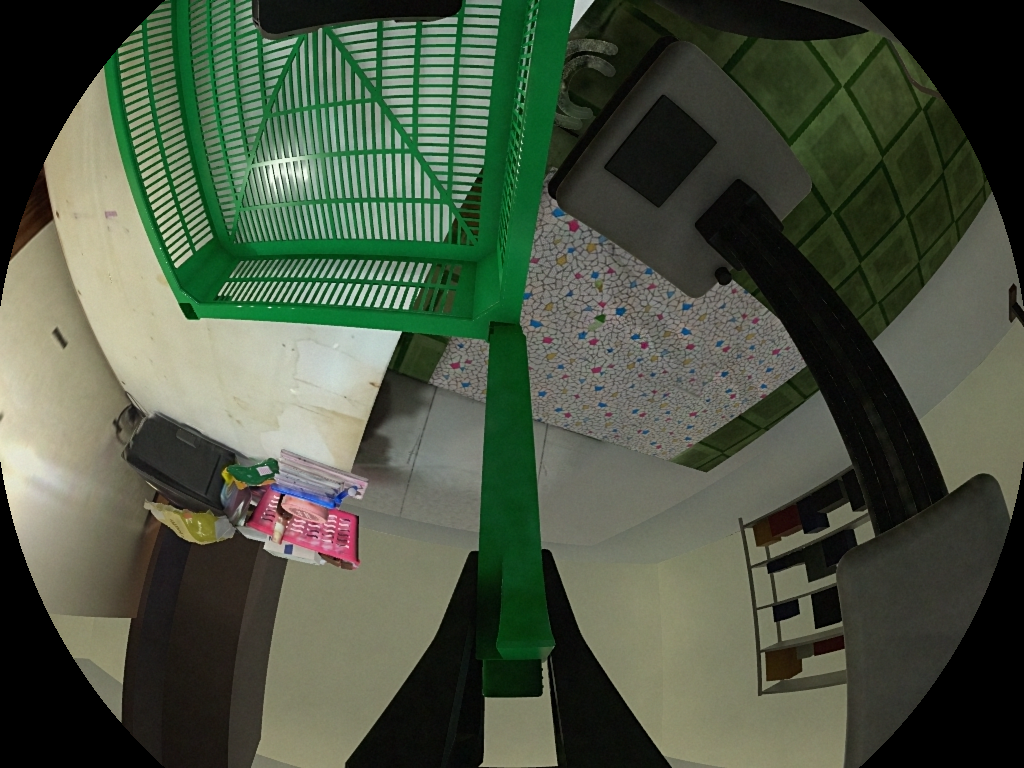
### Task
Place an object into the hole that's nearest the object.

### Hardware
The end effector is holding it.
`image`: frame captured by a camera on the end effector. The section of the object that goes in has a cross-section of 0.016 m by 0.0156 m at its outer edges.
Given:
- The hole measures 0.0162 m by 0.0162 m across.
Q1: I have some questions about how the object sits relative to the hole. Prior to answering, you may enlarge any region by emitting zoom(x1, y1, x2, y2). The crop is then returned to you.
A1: zoom(430, 310, 550, 430)
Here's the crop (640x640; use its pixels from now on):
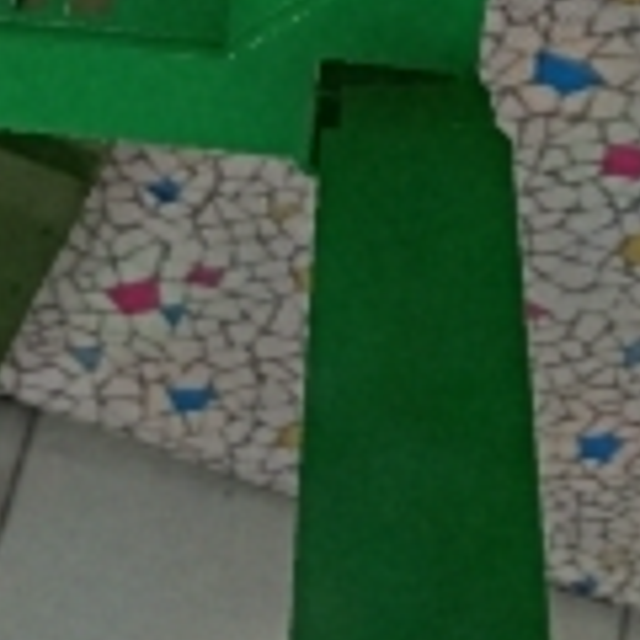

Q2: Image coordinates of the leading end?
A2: (419, 144)

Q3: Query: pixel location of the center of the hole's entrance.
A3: (384, 122)

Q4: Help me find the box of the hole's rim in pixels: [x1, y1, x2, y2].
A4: [305, 57, 468, 184]

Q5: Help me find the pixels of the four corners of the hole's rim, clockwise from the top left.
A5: (315, 57), (468, 75), (450, 184), (305, 167)

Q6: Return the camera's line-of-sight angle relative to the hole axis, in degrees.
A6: 42 deg

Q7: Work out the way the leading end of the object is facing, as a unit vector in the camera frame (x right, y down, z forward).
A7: [-0.01, -0.65, 0.76]

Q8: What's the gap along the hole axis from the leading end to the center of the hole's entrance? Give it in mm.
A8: 3.1 mm

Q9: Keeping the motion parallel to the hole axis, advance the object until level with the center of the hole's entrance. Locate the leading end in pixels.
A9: (420, 125)

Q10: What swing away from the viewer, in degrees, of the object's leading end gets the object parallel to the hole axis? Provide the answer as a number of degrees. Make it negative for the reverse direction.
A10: -10

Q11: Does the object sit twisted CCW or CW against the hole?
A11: It sits twisted 8° CCW.

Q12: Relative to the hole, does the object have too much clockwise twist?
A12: No.

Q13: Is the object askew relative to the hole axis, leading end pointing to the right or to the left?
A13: left

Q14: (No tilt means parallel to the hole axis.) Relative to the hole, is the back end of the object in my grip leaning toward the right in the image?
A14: Yes

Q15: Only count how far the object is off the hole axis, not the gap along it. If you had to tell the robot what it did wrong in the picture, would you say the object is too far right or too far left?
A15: I'd say it's too far right.

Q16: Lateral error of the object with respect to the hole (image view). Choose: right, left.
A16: Right
